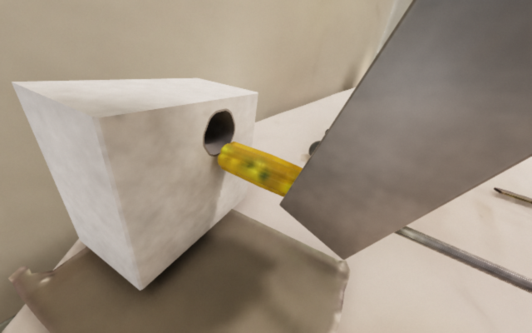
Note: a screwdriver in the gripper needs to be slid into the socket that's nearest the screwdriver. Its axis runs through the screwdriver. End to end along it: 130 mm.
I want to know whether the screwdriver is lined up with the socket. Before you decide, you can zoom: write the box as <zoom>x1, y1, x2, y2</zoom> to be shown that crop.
<zoom>200, 90, 330, 220</zoom>
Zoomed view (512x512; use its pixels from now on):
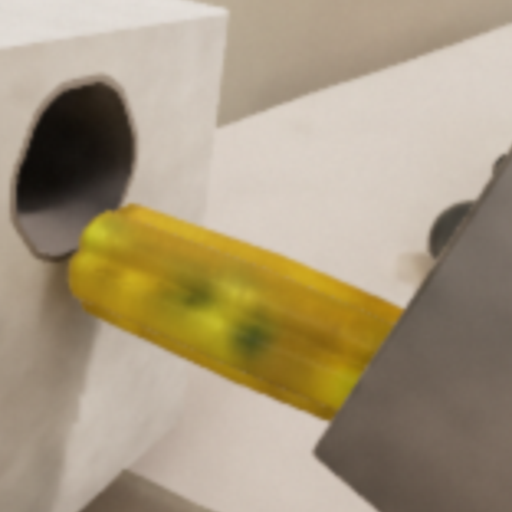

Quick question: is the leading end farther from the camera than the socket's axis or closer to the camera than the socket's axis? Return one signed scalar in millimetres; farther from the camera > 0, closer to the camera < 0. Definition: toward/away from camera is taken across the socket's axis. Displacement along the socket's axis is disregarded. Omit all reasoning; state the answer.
5.0

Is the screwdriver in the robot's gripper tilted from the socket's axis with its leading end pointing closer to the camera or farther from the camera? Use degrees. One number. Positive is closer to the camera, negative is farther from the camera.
-8

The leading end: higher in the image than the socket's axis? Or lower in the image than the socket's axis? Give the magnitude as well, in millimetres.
7.1 mm lower
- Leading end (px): (102, 257)
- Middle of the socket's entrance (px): (80, 174)
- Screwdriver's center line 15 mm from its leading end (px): (216, 306)
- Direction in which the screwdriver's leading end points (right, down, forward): [-0.82, -0.34, 0.47]
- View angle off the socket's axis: 55 degrees
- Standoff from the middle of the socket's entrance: 2.5 mm
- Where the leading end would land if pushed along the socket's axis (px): (83, 249)
